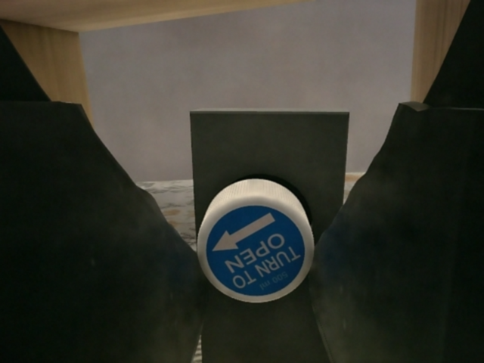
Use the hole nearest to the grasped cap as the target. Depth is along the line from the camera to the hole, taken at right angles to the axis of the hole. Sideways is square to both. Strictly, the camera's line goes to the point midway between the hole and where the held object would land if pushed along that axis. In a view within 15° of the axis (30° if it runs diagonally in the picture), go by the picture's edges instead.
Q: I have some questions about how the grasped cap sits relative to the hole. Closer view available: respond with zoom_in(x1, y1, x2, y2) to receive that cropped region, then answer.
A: zoom_in(170, 120, 370, 320)
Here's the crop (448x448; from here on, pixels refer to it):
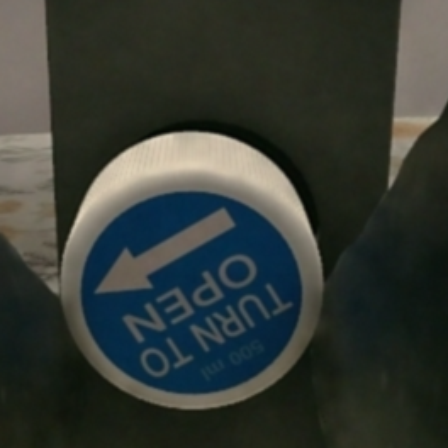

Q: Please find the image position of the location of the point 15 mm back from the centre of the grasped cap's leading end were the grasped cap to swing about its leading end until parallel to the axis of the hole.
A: (168, 295)

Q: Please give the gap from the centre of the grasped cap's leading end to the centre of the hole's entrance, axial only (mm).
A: 10.1 mm

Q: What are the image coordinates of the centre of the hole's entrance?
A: (206, 227)

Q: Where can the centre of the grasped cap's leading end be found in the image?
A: (191, 243)

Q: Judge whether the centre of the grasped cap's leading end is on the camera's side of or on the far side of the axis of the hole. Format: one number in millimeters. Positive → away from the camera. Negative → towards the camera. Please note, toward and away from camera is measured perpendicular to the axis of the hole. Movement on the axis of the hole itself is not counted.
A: -1.5

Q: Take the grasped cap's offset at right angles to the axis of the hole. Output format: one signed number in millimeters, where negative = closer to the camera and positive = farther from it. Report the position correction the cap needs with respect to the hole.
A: 1.5

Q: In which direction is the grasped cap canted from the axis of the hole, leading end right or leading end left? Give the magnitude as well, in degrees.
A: Left, 8.7 degrees

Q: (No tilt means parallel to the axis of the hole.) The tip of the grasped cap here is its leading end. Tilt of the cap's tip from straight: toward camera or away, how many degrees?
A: Away, 4.5°

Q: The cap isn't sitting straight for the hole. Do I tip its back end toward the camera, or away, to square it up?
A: Away

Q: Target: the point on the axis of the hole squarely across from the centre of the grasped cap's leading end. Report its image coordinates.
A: (193, 255)

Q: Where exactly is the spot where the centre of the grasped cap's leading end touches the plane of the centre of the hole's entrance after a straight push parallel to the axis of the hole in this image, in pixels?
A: (204, 215)

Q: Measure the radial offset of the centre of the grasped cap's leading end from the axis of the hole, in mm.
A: 1.8 mm
